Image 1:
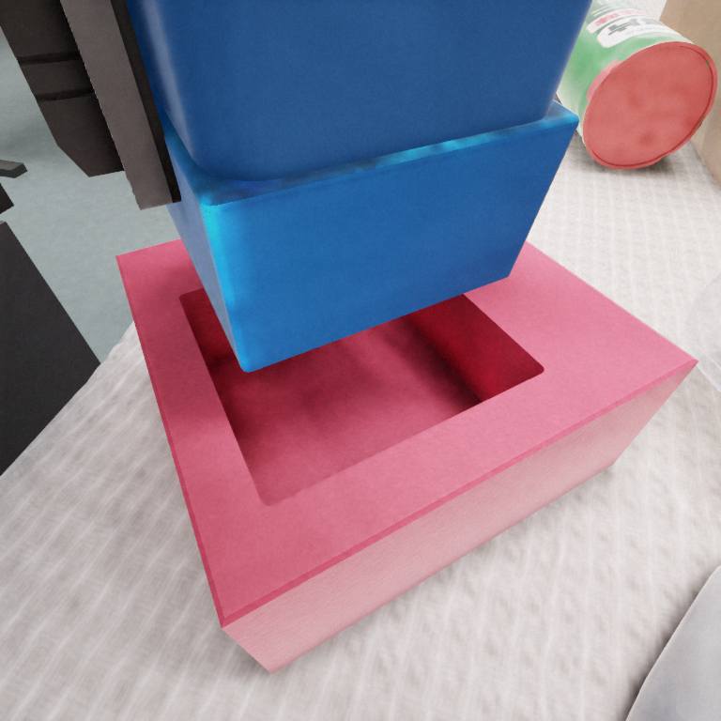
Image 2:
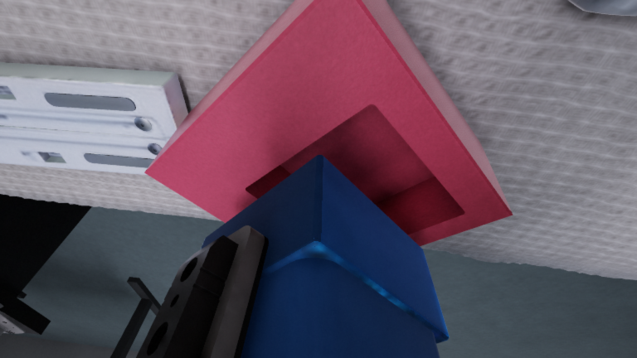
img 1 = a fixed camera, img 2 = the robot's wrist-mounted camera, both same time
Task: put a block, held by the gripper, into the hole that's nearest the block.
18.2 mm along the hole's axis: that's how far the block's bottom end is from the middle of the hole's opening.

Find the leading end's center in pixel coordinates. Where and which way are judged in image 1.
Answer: x=326, y=229
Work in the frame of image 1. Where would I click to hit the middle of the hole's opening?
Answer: x=346, y=329
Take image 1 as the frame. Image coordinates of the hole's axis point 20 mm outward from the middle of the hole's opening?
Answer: x=343, y=262
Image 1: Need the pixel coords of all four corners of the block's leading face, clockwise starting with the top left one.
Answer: x=157, y=187, x=375, y=141, x=512, y=275, x=244, y=374
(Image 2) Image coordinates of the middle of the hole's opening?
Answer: x=353, y=201
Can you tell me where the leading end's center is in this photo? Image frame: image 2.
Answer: x=314, y=245
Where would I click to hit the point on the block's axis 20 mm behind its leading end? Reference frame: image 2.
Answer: x=312, y=289
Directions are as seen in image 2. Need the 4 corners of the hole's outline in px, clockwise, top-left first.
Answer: x=243, y=189, x=372, y=102, x=466, y=213, x=342, y=259
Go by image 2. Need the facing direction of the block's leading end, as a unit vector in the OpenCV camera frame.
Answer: [0.03, -0.63, 0.78]
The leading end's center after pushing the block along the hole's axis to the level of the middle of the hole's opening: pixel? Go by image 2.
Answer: x=318, y=210
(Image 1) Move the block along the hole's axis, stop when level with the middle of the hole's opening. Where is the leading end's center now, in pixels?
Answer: x=330, y=288
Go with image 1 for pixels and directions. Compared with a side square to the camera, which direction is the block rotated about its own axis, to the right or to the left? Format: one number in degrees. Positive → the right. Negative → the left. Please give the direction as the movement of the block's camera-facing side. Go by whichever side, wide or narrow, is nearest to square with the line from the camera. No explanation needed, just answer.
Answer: 26
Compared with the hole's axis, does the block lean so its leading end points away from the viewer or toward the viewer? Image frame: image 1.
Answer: Away
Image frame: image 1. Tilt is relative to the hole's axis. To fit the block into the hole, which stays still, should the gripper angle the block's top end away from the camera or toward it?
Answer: Angle the top end 6 degrees away from the camera.
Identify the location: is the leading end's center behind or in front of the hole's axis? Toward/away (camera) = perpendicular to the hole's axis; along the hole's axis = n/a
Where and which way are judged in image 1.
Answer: Behind
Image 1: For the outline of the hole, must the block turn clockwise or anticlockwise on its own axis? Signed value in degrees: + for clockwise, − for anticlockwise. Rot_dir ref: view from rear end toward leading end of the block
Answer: 0
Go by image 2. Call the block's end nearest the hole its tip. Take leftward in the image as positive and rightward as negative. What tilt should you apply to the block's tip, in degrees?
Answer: -4°
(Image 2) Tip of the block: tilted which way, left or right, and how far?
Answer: 4° to the left
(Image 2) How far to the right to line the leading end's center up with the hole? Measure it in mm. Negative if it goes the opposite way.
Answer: 14.8
